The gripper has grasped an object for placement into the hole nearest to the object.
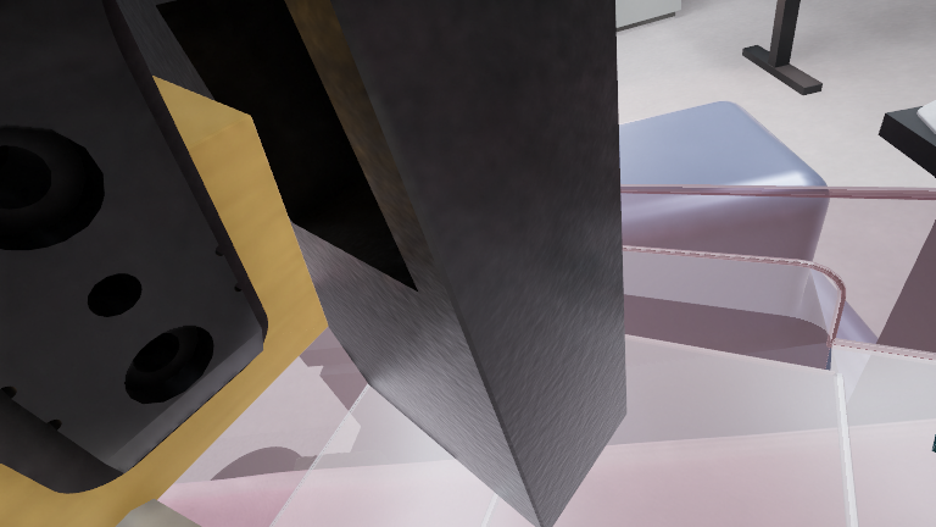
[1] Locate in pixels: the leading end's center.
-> [206, 196]

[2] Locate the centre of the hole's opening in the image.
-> [287, 149]

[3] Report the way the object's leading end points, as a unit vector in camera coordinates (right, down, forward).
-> [0.51, -0.63, 0.59]

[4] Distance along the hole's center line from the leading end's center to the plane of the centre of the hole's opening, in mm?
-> 10.9 mm

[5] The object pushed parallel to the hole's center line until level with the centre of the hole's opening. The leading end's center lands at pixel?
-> [273, 156]

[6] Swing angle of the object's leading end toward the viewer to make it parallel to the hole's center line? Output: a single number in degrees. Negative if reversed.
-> +12

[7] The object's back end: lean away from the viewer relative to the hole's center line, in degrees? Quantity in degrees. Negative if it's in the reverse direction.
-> -12

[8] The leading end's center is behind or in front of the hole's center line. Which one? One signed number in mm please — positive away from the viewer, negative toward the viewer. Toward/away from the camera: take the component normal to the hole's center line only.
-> +7.4

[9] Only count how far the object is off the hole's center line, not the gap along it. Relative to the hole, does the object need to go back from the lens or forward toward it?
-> Forward toward the lens, 7.4 mm.

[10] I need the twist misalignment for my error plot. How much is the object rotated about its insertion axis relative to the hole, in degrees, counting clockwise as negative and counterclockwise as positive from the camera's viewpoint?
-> -17°

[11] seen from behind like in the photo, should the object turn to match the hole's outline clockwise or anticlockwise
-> anticlockwise

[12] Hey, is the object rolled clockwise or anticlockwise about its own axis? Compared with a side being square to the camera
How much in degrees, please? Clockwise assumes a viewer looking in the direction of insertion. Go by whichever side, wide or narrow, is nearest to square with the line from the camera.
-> clockwise, 36 degrees
